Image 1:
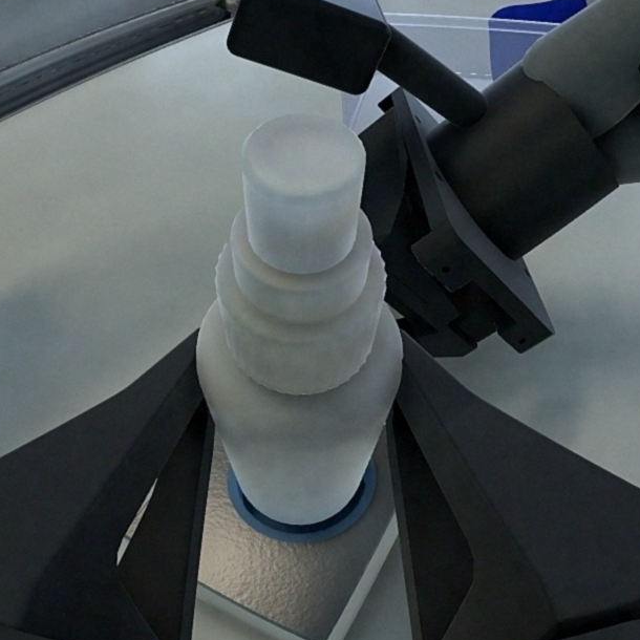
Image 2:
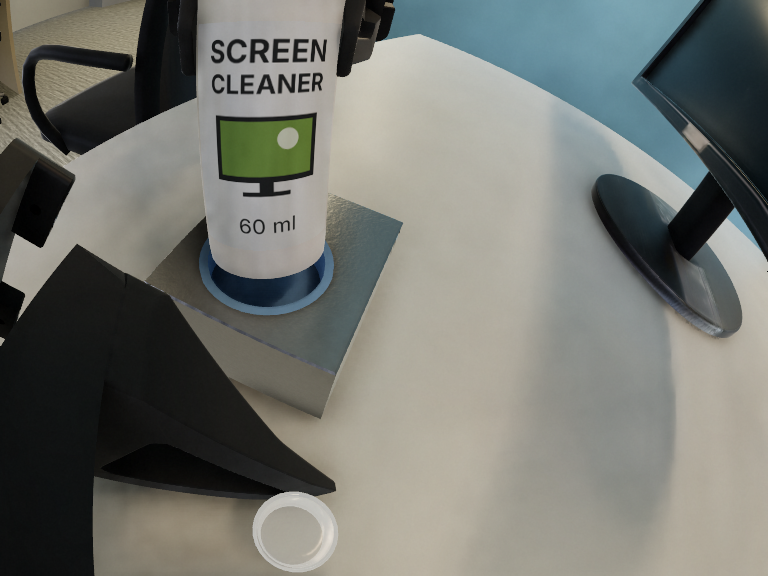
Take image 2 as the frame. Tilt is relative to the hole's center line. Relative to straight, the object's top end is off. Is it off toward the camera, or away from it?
away

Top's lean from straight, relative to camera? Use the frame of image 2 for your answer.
13° away from the camera.

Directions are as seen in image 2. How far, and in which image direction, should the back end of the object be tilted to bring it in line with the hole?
5° to the right

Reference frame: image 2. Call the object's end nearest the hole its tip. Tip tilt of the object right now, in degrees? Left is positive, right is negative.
-5°
